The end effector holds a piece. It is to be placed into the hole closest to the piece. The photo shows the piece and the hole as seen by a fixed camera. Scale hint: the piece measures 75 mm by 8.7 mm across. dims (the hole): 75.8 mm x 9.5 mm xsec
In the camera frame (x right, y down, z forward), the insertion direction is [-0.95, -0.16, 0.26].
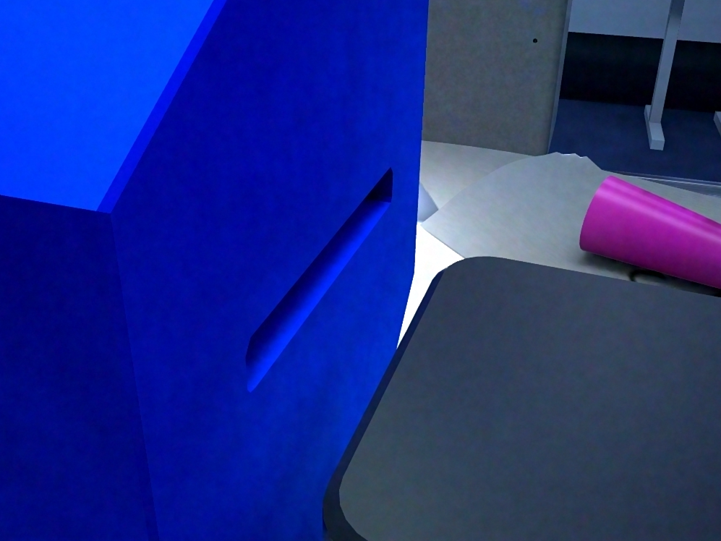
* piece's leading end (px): (388, 375)
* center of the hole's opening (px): (335, 257)
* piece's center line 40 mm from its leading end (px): (658, 437)
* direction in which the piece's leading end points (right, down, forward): [-0.95, -0.18, 0.25]
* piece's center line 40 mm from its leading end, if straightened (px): (659, 432)
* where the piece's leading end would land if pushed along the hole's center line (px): (277, 352)

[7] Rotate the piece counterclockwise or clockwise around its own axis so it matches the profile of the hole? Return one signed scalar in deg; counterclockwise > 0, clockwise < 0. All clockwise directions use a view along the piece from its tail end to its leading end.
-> -1

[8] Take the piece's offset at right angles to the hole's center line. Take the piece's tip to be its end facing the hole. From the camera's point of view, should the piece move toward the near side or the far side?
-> Toward the far side.

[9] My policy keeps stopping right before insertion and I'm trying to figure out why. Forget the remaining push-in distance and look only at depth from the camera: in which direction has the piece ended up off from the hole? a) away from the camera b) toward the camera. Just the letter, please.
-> b
